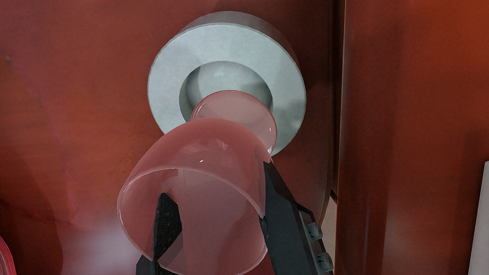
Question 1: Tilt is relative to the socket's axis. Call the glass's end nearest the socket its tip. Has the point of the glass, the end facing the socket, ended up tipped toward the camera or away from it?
Away from it

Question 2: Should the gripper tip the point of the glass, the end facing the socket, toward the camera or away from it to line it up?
Toward the camera

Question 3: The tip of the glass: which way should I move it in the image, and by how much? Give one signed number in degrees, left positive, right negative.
6°

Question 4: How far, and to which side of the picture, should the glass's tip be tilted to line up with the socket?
6° to the left

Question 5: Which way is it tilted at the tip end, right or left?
right

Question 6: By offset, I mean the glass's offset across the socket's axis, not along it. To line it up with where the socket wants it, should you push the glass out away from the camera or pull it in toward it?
Pull in

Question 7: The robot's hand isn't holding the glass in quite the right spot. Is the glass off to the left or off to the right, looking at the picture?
It's off to the right.

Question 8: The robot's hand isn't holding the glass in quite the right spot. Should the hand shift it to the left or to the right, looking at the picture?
It should shift it to the left.
